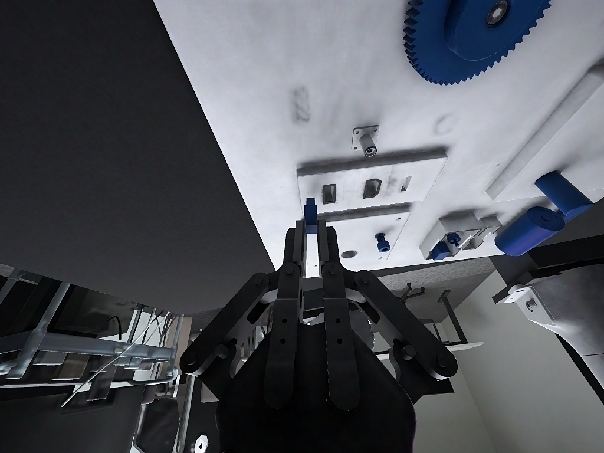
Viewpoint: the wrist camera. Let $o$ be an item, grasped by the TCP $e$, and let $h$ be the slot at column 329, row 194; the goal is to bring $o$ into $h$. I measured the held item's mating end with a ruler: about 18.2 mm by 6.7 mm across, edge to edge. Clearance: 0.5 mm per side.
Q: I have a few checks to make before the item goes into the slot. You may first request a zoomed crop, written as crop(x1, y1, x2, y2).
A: crop(270, 150, 370, 250)
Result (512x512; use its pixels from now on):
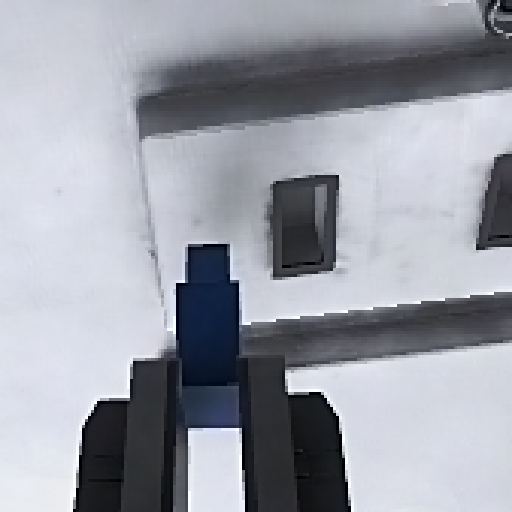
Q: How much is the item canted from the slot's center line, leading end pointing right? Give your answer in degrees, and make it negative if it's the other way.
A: +5
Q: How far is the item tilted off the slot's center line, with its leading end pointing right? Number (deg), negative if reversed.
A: +5
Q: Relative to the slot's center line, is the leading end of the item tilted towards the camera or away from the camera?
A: Away
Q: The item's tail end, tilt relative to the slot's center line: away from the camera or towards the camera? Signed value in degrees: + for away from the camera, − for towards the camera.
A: -7
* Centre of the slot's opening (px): [303, 228]
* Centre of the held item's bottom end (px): [210, 286]
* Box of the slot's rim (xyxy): [281, 183, 328, 269]
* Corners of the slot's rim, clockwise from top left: [281, 189], [328, 183], [324, 263], [281, 269]
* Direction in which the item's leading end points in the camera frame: [0.03, -0.75, 0.66]
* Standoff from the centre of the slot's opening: 10.7 mm
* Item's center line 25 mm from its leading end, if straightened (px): [229, 413]
